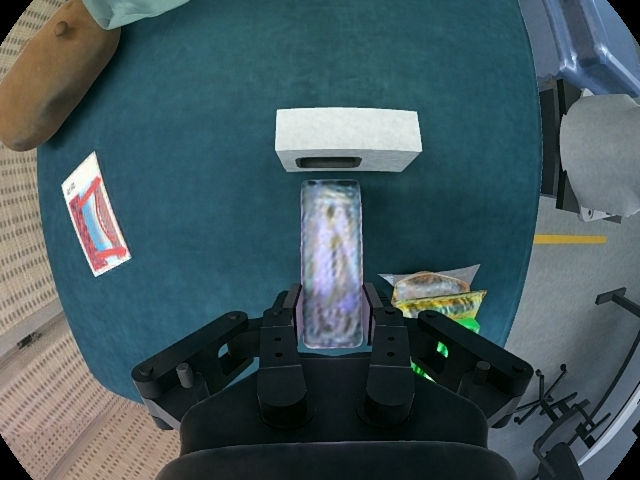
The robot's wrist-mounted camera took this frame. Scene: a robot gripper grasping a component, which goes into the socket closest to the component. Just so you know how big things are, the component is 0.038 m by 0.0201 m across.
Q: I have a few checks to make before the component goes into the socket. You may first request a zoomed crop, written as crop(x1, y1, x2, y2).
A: crop(170, 100, 480, 410)
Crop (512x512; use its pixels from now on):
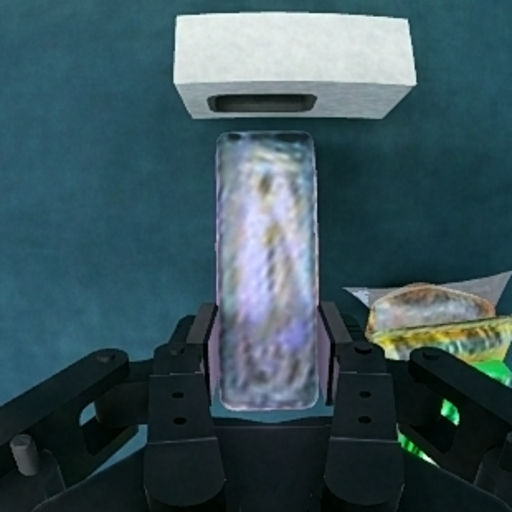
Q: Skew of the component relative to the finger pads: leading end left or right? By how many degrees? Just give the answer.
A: Left, 1°
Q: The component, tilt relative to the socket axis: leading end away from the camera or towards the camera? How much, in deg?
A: Away, 11°
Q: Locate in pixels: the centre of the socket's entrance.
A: (261, 103)
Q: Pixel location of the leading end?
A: (264, 137)
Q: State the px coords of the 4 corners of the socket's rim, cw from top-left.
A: (211, 96), (312, 94), (306, 111), (216, 112)
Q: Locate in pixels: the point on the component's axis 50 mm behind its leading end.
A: (267, 260)
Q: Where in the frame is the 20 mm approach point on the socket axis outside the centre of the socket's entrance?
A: (262, 150)
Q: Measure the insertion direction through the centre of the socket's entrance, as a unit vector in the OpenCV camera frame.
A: [-0.01, -1.00, 0.03]
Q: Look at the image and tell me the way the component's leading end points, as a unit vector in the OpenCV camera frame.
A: [-0.01, -0.98, 0.22]
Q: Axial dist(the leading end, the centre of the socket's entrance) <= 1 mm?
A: No
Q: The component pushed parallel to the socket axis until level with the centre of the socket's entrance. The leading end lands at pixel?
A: (263, 103)
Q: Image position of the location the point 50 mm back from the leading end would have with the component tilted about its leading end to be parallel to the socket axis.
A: (266, 262)
